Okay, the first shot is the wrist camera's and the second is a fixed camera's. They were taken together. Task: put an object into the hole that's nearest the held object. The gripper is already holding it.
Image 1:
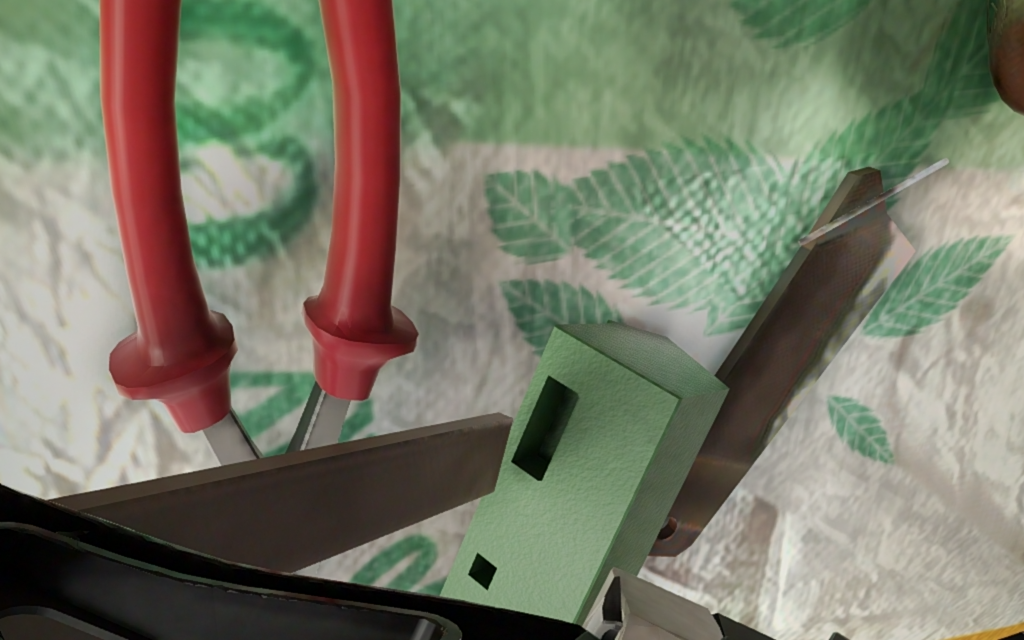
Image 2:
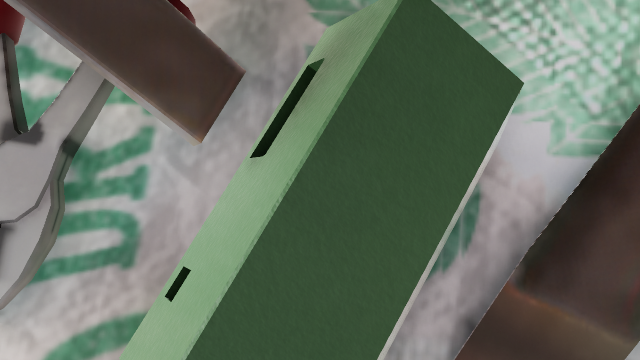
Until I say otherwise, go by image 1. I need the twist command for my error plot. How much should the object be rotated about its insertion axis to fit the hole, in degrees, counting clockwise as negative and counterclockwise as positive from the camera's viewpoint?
-10°
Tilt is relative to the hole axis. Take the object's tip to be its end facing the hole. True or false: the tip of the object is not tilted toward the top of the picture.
False
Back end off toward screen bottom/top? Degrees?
Toward screen bottom, 2°
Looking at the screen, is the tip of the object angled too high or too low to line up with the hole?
Too high
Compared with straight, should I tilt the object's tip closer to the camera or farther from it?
Closer to the camera.
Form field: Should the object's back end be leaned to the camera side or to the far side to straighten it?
The back end should be leaned 6° to the far side.
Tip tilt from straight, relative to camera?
6° away from the camera.
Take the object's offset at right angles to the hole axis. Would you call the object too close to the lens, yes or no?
No
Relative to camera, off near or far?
Far
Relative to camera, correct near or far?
Near
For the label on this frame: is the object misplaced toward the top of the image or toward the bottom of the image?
Bottom
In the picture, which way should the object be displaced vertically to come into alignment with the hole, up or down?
Up
